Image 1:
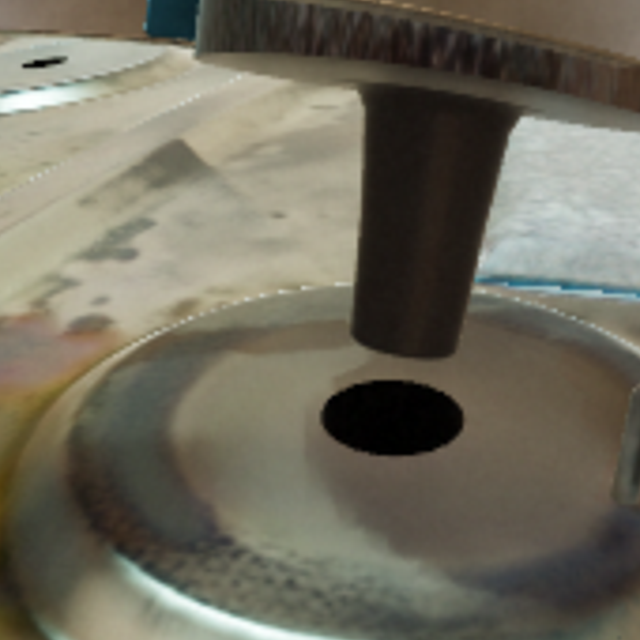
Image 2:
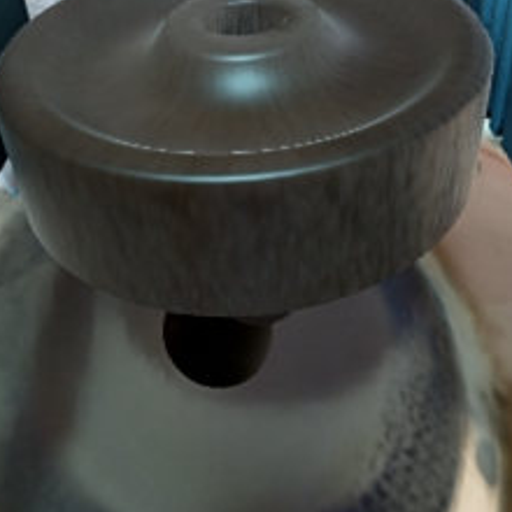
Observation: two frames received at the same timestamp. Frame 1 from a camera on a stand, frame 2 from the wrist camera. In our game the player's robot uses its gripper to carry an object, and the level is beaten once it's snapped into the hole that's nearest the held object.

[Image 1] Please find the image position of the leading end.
(403, 347)

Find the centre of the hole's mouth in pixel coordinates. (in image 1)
(392, 416)

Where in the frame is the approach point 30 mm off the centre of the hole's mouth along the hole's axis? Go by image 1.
(393, 225)

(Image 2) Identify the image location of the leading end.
(261, 292)

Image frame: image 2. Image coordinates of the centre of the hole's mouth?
(218, 328)

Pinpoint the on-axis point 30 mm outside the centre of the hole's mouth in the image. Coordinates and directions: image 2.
(247, 240)

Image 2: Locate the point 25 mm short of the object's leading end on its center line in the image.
(253, 183)

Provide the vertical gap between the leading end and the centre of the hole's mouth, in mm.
14

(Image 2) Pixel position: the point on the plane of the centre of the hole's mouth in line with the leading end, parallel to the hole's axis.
(246, 329)

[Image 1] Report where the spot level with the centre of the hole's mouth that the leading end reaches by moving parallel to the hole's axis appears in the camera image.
(401, 435)

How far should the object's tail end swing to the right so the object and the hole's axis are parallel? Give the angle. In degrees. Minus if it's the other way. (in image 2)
17

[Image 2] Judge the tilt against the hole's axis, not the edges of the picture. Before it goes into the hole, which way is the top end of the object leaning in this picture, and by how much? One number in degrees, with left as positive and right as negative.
17°

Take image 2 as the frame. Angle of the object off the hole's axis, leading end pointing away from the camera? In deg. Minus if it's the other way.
-6

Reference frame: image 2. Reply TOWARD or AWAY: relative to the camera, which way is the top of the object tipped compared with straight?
AWAY

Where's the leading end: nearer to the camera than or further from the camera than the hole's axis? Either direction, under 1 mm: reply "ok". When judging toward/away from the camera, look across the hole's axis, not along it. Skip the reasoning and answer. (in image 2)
Further
